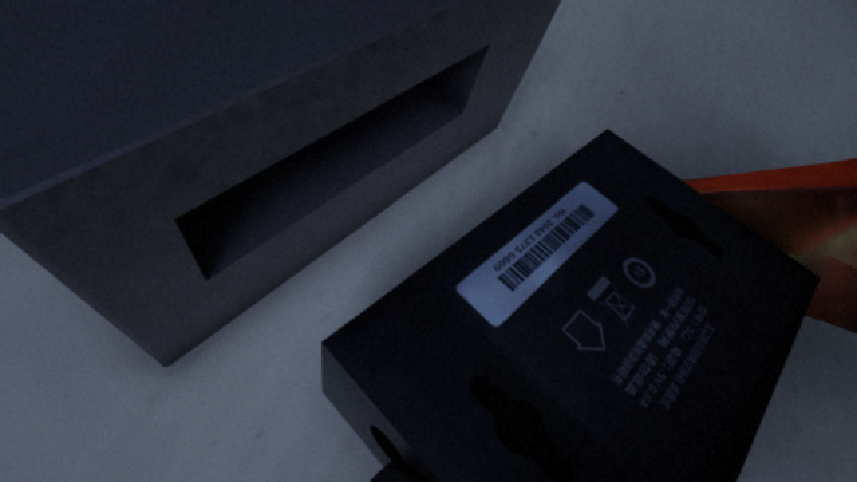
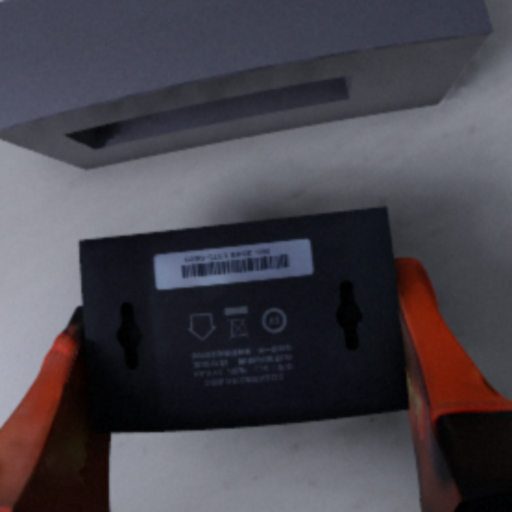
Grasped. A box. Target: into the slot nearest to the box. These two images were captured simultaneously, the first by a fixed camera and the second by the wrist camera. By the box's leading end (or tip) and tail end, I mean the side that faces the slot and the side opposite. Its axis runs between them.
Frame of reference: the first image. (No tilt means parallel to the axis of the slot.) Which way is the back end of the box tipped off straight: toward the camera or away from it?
The back end is tipped toward the camera.
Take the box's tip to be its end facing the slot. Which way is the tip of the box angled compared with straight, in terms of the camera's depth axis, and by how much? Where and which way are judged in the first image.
Away from the camera, 6°
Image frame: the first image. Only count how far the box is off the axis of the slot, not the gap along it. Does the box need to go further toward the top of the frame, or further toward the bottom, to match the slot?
Further toward the bottom
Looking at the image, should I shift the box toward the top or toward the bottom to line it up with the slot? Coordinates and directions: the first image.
Shift it toward the bottom of the image.
